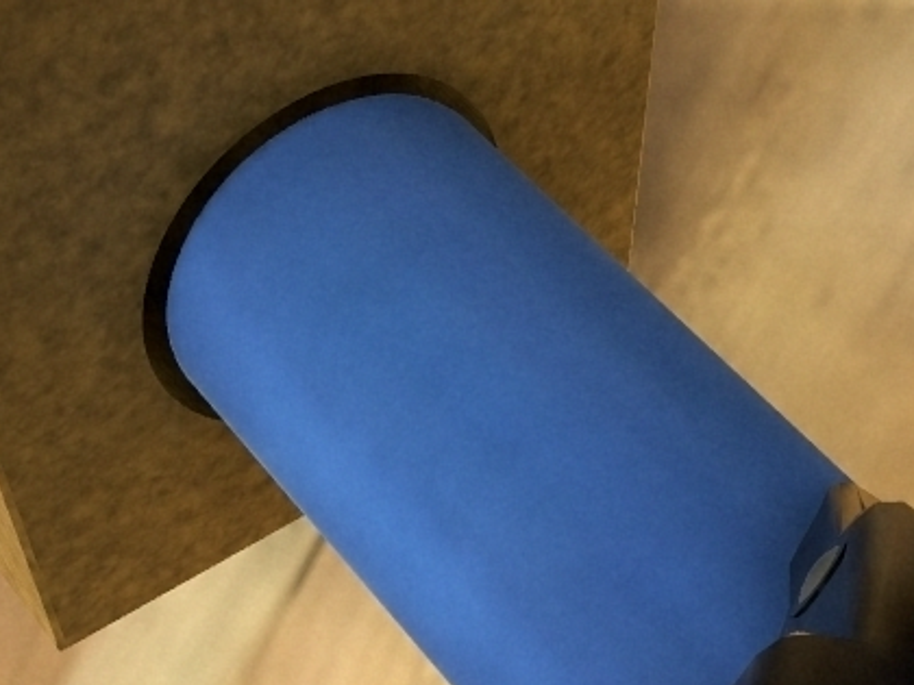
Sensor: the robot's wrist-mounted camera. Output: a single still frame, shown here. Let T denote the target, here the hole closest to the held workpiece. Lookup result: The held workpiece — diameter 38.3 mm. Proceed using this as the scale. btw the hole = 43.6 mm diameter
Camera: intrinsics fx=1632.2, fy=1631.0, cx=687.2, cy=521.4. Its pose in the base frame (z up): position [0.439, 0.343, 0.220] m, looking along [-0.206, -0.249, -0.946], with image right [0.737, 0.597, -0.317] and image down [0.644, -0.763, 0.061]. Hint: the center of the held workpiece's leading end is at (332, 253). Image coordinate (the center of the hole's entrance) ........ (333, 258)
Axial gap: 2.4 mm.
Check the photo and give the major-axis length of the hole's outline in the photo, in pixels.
419 px
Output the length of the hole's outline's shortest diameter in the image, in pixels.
270 px
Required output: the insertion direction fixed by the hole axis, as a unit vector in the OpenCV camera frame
[-0.66, -0.64, 0.39]
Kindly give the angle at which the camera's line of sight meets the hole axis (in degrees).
52°
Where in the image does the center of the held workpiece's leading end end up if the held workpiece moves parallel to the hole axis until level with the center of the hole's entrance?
(318, 239)
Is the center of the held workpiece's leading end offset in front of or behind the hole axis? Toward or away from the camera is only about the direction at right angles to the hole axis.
in front
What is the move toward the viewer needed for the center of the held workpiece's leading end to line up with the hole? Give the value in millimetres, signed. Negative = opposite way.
-3.8
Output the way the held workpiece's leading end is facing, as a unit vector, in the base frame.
[-0.98, 0.01, -0.20]
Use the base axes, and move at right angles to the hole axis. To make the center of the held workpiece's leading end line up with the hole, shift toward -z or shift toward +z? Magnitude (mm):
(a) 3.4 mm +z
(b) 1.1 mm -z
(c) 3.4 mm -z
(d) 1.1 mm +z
c
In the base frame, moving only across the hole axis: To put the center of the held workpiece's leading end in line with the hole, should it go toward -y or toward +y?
-y
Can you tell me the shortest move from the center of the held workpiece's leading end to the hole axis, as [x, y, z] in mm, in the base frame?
[0.7, -1.5, -3.4]
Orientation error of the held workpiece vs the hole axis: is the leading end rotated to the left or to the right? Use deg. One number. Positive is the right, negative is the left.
+1
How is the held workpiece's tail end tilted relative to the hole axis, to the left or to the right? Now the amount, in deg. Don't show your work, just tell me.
left, 1°
